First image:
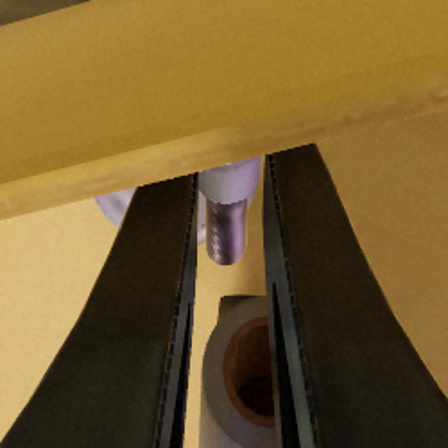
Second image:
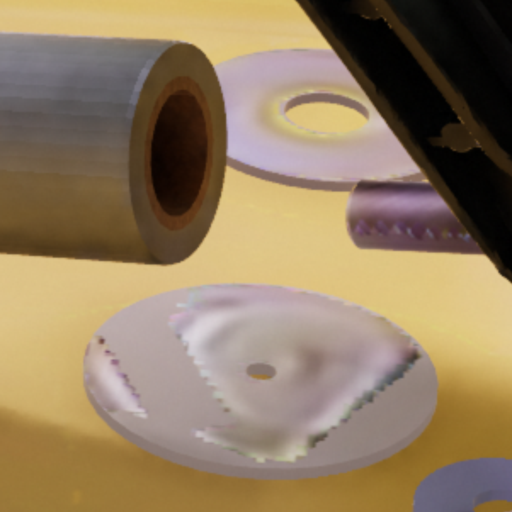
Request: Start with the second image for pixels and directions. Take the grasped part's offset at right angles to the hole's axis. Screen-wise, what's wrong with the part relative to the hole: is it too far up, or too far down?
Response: It's too far down on the screen.
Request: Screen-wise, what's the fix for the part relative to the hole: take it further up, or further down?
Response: Take it further up on the screen.
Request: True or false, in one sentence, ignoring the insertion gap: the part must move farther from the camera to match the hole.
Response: False, it must not move farther from the camera.
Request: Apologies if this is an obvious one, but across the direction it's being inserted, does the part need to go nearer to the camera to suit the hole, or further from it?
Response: nearer
